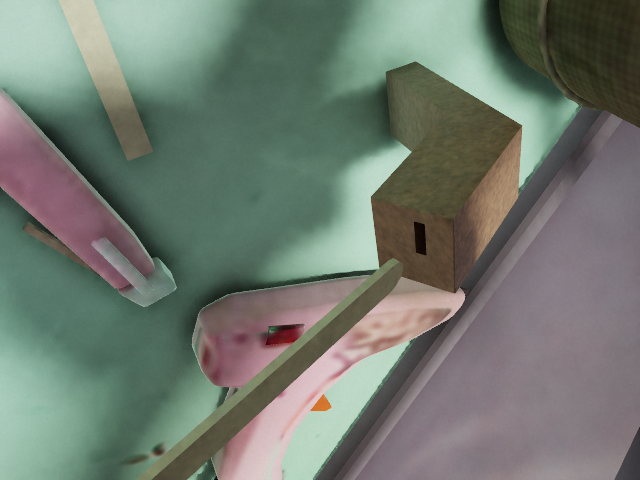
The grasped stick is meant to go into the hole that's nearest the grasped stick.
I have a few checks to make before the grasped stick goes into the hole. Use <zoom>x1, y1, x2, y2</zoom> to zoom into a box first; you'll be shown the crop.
<zoom>280, 160, 480, 360</zoom>
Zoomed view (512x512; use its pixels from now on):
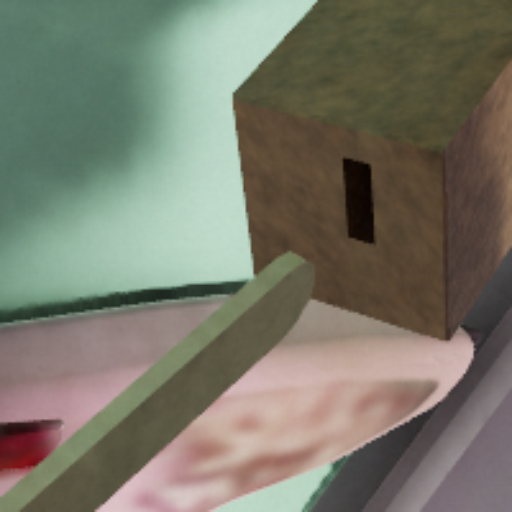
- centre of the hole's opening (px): [359, 201]
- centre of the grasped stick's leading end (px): [307, 274]
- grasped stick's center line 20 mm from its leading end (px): [177, 391]
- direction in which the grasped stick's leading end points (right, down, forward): [0.65, -0.49, 0.58]
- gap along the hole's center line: 14 mm
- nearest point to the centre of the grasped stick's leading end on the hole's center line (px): [295, 284]
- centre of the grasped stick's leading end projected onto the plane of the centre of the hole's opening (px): [371, 191]
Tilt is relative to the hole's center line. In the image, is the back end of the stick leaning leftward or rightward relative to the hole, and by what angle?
Leftward, 8°
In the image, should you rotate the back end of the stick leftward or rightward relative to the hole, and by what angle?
Rightward, 8°
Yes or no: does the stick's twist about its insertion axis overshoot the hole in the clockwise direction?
Yes
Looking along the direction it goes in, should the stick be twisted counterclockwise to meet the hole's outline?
Yes.
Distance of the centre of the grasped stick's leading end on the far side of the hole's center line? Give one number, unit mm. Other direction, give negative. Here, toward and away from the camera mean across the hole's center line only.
-2
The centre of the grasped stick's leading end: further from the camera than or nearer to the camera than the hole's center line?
nearer
